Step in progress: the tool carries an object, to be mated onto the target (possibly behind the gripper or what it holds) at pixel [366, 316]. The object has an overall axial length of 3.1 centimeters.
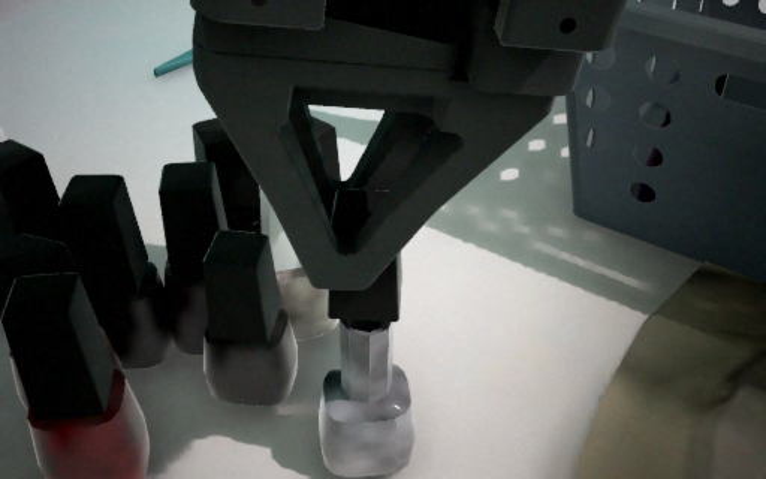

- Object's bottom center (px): [365, 295]
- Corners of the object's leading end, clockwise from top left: [334, 270], [402, 273], [399, 322], [326, 318]
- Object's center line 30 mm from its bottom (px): [365, 209]
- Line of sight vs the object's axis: 46°
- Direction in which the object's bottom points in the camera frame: [-0.01, 0.77, 0.64]
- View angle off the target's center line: 45°
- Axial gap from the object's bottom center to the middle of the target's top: 4 mm
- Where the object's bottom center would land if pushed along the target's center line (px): [365, 305]

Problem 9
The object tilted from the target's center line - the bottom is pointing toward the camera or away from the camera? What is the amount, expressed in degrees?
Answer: 0°

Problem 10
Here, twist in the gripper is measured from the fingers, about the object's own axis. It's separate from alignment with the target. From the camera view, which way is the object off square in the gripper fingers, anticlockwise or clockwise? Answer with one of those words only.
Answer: clockwise

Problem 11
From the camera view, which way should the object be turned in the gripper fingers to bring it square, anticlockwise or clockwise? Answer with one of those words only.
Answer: anticlockwise

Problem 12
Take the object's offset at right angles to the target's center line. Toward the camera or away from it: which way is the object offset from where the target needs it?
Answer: Away

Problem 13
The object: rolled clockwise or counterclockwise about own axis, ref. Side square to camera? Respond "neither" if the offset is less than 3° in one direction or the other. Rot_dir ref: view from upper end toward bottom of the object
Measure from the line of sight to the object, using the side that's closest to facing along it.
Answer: Clockwise
